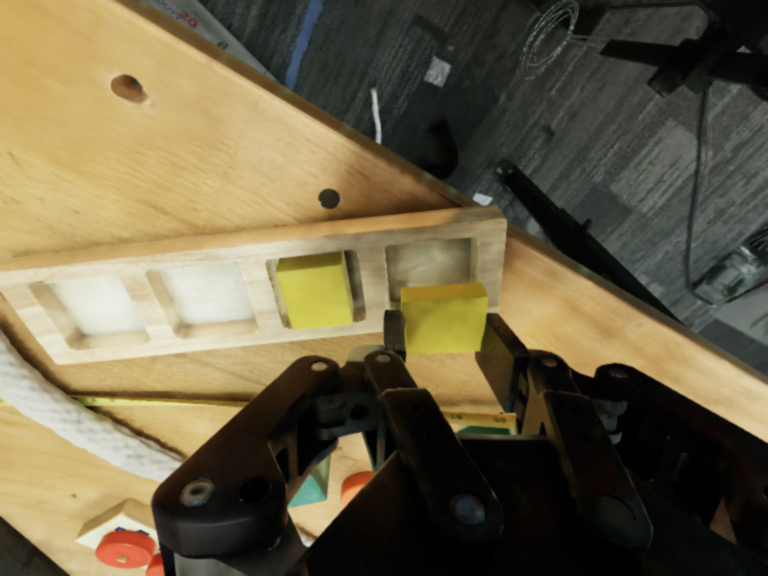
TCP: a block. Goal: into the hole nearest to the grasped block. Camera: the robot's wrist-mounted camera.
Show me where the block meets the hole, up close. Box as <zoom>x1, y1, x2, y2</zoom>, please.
<zoom>360, 190, 540, 370</zoom>
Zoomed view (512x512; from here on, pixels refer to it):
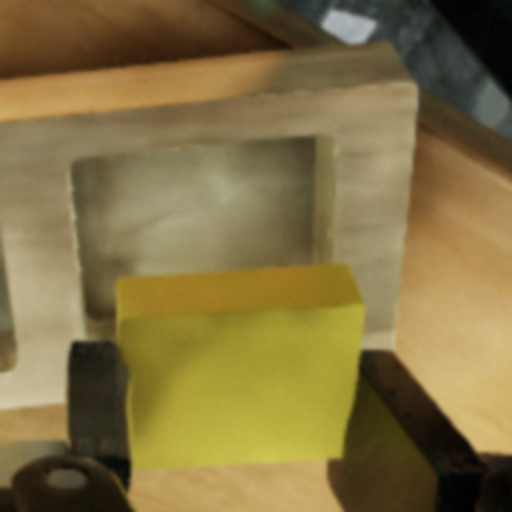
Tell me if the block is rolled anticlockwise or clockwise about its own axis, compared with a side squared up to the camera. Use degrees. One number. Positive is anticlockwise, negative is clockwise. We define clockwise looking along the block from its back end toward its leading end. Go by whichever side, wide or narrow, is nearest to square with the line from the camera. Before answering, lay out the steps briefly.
Across its leading end, its midline runs from (115, 354) to (342, 340)
Square to the camera, that would run from (118, 371) to (341, 322)
So it's rolled about 11° clockwise
Answer: -11
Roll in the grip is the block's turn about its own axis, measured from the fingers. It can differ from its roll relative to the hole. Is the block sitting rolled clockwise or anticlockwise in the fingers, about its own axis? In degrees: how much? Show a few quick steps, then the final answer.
Across its leading end, its midline runs from (115, 354) to (342, 340)
Square in the fingers, that would run from (115, 343) to (341, 350)
So it's rolled about 7° anticlockwise
Answer: 7 deg anticlockwise
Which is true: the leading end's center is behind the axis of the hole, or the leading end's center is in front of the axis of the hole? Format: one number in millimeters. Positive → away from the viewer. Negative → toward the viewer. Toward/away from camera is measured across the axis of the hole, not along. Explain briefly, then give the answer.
Leading end at (228, 347), hole at (204, 254)
Gap along the axis ≈ 20.6 mm
Pushed straight in, it lands at (207, 266)
Its miss has a component of 12.5 px away from the viewer
Scale that way ≈ 5.31 px/mm
Offset = 12.5 / 5.31 = 2.4 mm
Answer: +2.4
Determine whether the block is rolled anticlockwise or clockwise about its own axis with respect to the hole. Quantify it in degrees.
1 deg clockwise
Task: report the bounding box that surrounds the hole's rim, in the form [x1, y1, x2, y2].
[66, 131, 336, 364]
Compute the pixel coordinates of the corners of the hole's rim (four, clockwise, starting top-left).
(66, 158), (336, 131), (326, 341), (87, 364)
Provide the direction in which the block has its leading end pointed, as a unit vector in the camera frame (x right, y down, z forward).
[-0.02, -0.53, 0.85]
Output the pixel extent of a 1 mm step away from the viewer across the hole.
5.3
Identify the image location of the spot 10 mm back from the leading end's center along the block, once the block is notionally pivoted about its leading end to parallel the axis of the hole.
(240, 392)
